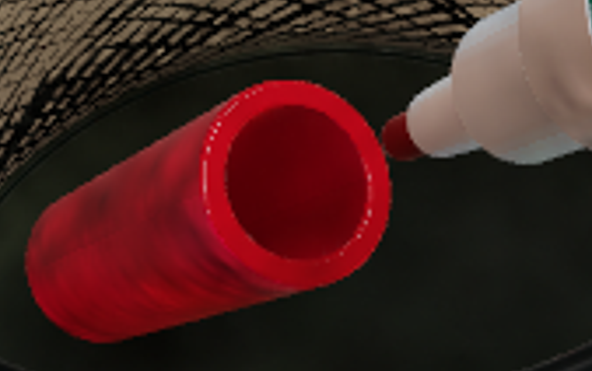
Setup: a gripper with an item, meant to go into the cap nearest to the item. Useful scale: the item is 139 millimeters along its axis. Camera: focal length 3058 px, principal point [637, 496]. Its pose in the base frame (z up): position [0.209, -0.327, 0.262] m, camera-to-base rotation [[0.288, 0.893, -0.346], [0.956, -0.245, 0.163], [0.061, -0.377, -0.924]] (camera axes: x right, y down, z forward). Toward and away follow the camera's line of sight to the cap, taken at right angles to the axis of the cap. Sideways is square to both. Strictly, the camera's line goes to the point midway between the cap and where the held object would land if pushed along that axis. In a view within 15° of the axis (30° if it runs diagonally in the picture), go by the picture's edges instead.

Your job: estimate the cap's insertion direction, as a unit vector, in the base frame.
[-0.36, -0.38, -0.85]
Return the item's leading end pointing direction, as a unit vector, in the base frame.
[-0.36, -0.37, -0.86]
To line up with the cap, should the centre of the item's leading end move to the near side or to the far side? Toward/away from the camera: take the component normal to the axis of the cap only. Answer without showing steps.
Near side
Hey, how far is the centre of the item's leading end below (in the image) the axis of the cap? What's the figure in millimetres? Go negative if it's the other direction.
0.0
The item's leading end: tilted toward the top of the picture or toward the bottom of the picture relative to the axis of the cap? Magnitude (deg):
0 degrees
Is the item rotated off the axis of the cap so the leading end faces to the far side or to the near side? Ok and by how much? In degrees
Far side, 1 degree
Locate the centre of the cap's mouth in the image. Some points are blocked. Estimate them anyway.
[298, 182]
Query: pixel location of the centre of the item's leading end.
[395, 142]
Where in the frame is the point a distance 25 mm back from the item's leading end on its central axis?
[552, 73]
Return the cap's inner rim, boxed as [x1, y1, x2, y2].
[226, 105, 367, 260]
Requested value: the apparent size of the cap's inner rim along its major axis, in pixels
157 px
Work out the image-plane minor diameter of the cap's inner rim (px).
138 px
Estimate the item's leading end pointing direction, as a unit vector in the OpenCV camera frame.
[-0.51, 0.09, 0.86]
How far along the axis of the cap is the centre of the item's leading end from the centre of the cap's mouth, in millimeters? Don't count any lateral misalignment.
11.1 mm
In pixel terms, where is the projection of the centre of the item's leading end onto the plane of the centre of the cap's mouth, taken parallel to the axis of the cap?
[332, 168]
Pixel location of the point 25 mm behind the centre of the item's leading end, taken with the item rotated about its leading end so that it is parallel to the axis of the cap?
[556, 74]
